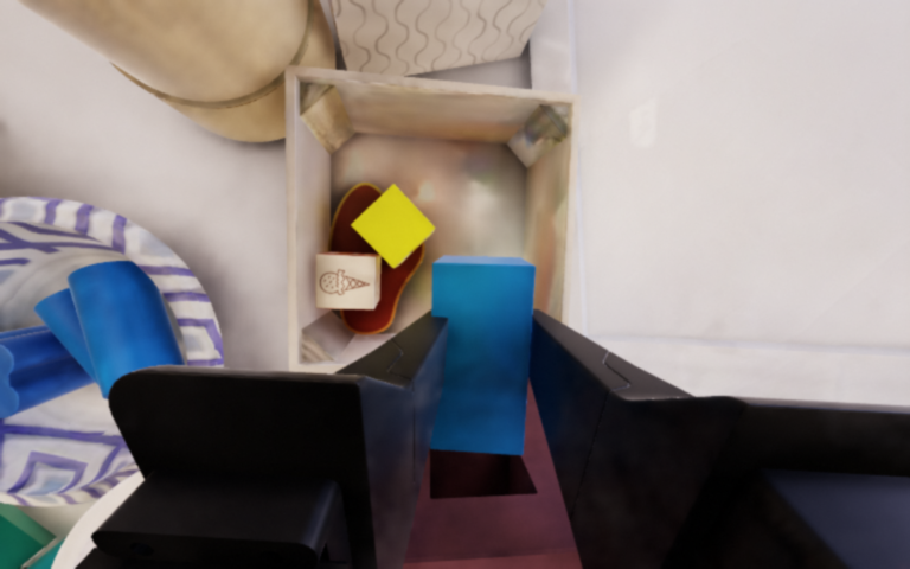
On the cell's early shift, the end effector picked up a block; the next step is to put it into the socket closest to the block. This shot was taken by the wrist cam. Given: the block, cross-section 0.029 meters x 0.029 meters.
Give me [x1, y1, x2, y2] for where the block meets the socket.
[270, 149, 690, 569]
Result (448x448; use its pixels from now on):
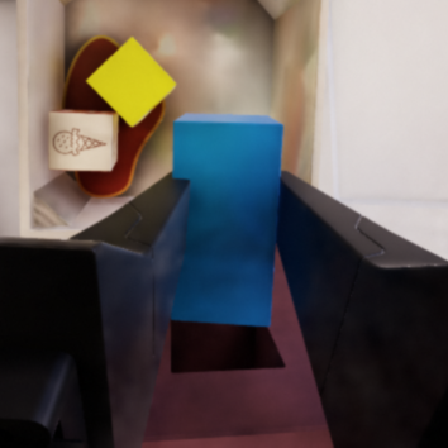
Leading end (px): (220, 294)
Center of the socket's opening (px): (220, 332)
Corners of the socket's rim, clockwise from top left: (170, 306), (256, 303), (286, 367), (170, 373)
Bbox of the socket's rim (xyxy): [170, 303, 286, 373]
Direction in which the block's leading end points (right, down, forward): [-0.02, 0.99, 0.17]
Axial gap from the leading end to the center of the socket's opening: 1.45 cm
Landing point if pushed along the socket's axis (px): (219, 335)
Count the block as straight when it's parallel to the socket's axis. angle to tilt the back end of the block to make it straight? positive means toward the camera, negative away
-4.3°
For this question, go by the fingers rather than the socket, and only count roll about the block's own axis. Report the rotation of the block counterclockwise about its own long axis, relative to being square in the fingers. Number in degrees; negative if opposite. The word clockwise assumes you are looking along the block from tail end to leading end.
-2.7
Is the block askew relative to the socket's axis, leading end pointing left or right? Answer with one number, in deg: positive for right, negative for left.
-0.9
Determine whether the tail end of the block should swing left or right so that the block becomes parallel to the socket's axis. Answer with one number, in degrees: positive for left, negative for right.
0.9
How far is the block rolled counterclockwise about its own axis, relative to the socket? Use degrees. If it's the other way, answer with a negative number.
-8.6
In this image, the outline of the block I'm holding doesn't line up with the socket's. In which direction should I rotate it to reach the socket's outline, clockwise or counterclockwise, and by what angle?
Counterclockwise, 8.6°.
